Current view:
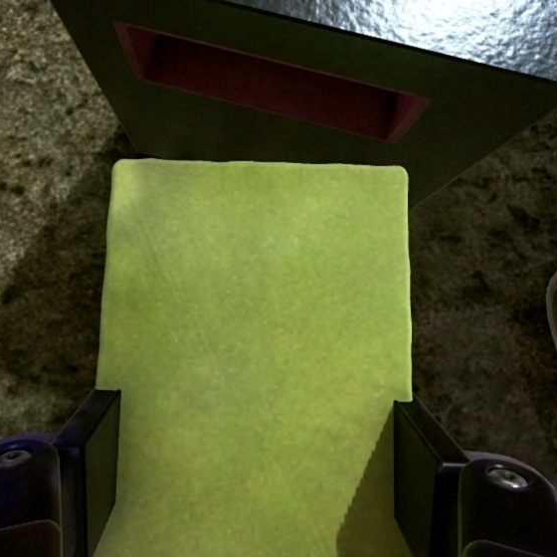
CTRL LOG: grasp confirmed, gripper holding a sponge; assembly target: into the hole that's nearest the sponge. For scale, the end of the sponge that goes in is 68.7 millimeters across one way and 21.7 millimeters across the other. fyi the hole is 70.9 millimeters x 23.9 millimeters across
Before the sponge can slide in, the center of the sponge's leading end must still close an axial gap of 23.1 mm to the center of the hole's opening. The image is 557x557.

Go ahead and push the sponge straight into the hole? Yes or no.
No. Tilt the sponge's tail end 13.1° left, pivoting on its leading end. Move the sponge 4 mm left. Then push it straight in.
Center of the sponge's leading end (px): (258, 175)
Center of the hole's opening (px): (266, 87)
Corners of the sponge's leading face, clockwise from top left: (113, 155), (408, 161), (380, 192), (135, 185)
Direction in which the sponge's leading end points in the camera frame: [0.04, -0.99, 0.15]
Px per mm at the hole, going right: 3.9
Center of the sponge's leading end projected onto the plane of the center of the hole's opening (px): (281, 91)
